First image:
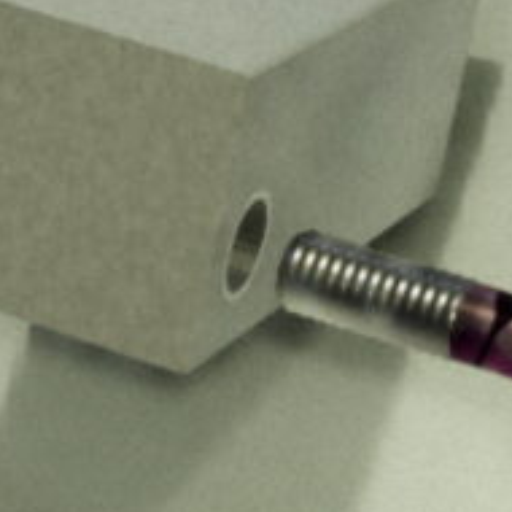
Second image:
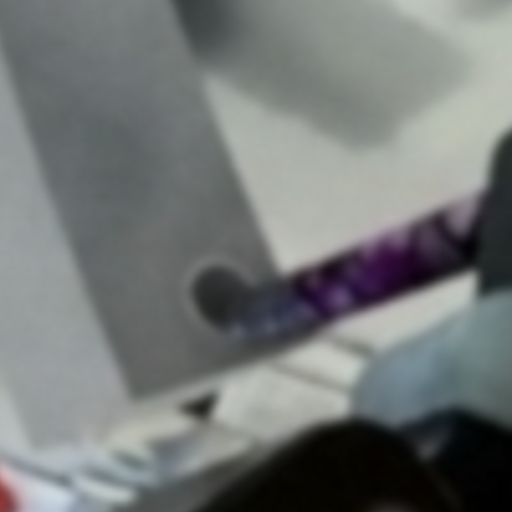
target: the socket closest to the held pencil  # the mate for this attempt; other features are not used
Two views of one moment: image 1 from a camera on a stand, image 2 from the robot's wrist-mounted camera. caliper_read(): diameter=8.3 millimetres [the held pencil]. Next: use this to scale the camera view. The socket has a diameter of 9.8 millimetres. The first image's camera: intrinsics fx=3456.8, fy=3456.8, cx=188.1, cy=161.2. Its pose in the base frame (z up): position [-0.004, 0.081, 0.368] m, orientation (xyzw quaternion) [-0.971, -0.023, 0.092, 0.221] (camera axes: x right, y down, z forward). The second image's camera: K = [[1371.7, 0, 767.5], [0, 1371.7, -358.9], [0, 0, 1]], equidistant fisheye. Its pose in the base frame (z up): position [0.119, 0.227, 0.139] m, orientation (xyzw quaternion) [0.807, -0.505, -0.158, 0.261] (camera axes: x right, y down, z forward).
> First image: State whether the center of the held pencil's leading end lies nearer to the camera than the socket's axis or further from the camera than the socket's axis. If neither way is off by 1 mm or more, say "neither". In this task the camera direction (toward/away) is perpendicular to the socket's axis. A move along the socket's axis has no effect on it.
nearer
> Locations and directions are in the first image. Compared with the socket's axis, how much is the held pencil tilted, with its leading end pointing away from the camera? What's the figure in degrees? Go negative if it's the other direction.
4.7
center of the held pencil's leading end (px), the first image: (292, 267)
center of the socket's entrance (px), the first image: (246, 245)
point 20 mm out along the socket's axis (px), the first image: (433, 305)
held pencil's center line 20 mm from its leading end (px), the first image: (479, 326)
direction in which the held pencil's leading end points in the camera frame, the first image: [-0.88, -0.27, 0.39]
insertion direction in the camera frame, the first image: [-0.91, -0.28, 0.31]
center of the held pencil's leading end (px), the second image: (252, 320)
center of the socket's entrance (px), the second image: (223, 297)
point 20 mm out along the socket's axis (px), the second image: (290, 257)
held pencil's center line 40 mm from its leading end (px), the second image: (412, 258)
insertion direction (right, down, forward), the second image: [-0.70, 0.59, 0.41]
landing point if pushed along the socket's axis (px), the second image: (231, 332)
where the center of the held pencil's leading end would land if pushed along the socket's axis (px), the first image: (230, 248)
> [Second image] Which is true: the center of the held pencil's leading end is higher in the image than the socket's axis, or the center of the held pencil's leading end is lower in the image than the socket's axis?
lower
